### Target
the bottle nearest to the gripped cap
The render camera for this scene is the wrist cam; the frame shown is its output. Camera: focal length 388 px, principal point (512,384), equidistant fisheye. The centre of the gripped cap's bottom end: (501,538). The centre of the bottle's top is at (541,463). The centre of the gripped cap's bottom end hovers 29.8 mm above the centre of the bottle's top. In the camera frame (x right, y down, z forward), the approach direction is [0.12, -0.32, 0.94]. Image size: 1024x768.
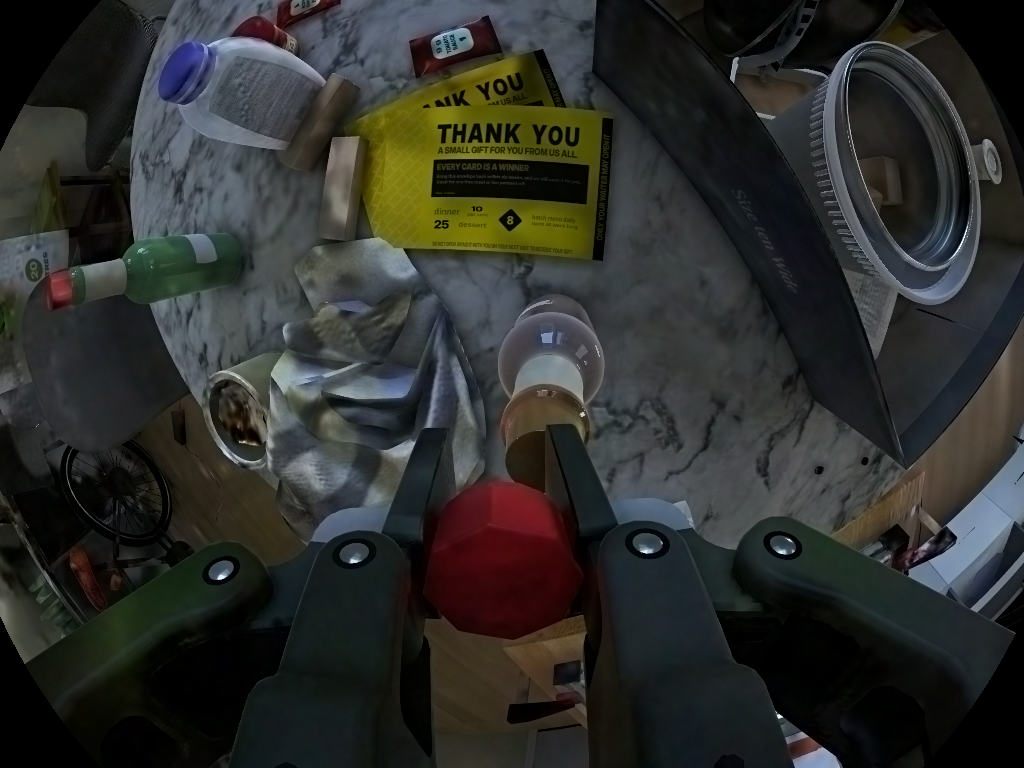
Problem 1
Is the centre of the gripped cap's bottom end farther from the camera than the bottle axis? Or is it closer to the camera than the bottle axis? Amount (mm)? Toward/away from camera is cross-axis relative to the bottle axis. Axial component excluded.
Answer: 0.6 mm closer

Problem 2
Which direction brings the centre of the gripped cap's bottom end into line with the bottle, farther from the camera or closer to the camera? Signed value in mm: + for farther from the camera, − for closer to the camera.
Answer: 0.6

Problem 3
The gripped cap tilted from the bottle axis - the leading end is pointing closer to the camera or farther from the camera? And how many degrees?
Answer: 9 degrees farther

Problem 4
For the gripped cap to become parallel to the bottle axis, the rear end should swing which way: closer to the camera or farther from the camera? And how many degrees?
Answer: 9 degrees farther

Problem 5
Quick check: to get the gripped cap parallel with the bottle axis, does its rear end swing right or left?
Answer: left

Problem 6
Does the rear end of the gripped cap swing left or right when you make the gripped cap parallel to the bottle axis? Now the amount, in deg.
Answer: 8 degrees left
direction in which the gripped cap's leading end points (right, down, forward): [-0.03, -0.19, 0.98]
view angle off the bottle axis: 31 degrees
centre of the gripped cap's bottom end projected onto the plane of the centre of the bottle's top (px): (518,457)
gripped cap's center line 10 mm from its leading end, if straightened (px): (492,578)
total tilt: 12 degrees
